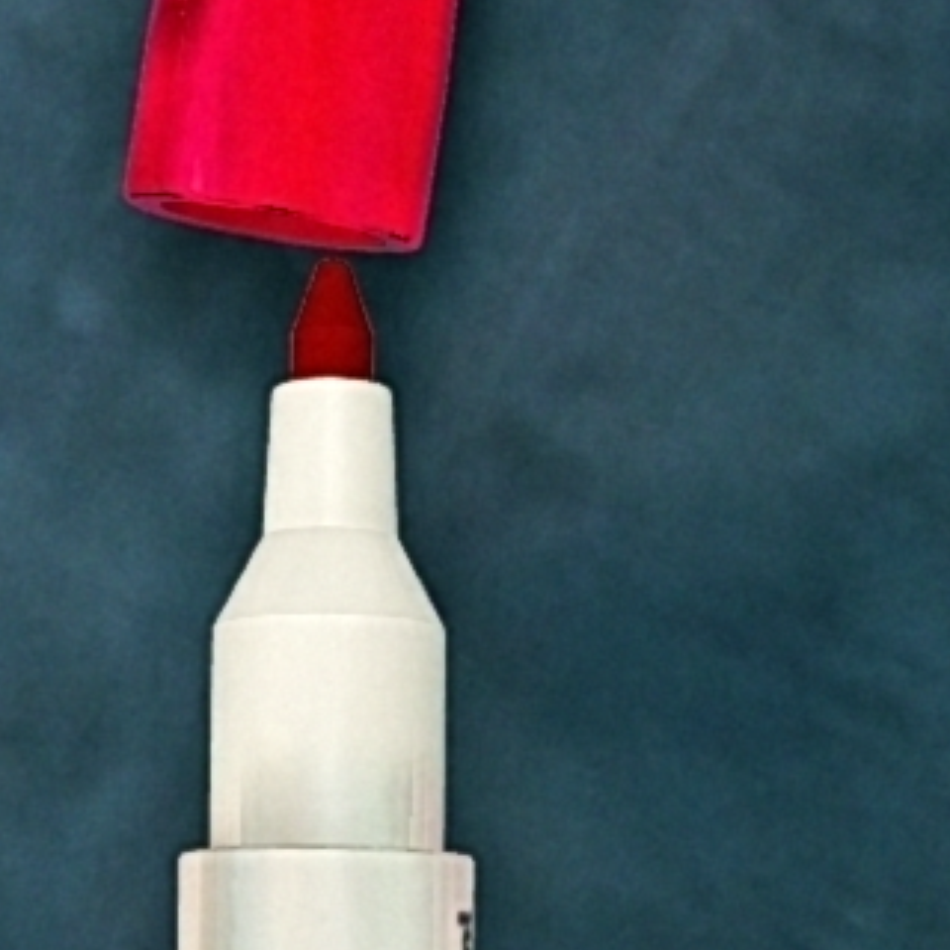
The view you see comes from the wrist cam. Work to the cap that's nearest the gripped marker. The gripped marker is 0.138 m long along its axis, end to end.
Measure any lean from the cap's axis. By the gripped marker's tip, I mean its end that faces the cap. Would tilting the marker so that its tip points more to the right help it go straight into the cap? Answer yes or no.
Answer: yes
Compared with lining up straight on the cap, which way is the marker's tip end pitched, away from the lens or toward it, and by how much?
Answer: Away from the lens, 10.4°
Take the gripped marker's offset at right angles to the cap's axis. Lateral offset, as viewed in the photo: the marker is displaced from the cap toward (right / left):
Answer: Right
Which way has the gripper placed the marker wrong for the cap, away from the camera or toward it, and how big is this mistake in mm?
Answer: Toward the camera, 7.1 mm.
